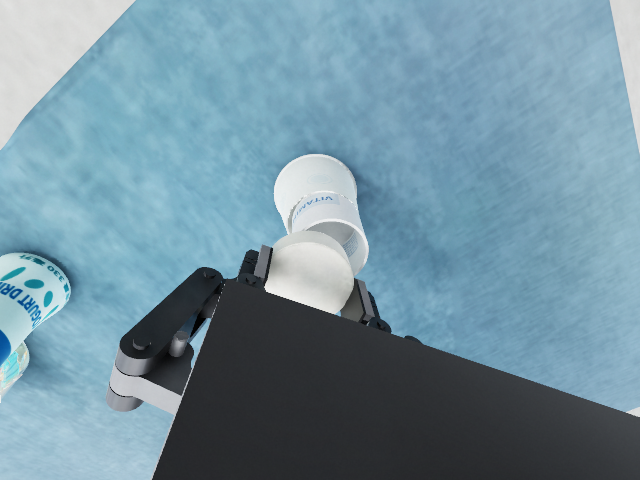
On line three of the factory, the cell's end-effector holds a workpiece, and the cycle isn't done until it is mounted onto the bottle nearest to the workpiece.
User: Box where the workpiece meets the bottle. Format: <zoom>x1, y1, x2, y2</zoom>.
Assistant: <zoom>150, 140, 390, 380</zoom>
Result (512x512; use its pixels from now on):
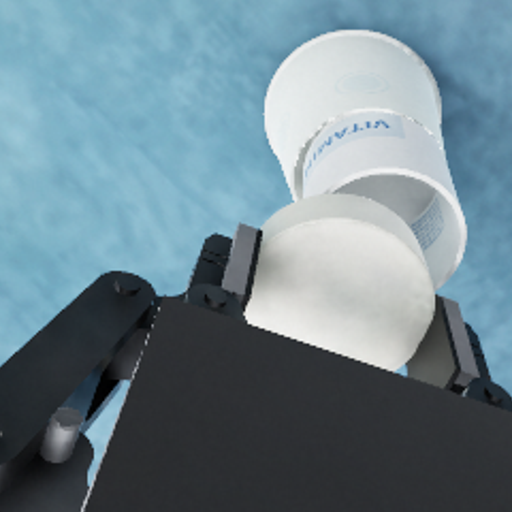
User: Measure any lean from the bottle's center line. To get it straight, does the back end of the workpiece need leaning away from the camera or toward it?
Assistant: Away from the camera
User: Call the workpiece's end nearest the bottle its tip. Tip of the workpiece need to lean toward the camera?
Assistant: Yes
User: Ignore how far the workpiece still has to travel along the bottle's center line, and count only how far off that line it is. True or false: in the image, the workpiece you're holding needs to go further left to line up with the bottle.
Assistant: False
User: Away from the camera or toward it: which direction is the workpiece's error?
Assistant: Away from the camera.
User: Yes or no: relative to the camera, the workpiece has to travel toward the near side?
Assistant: Yes
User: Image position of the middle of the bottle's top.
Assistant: (384, 242)
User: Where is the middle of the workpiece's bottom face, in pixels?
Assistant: (334, 275)
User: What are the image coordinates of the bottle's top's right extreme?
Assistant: (467, 234)
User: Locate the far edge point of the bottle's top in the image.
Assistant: (389, 308)
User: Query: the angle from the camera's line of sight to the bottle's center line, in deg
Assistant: 32 degrees
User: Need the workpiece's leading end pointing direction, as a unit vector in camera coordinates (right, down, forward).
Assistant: [-0.05, -0.42, 0.90]
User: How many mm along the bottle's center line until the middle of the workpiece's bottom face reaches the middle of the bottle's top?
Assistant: 3 mm
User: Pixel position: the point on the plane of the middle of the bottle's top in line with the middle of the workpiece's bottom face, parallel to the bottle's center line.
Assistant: (334, 269)
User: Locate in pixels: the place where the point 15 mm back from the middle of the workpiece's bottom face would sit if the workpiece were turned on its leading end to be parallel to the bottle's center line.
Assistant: (336, 305)
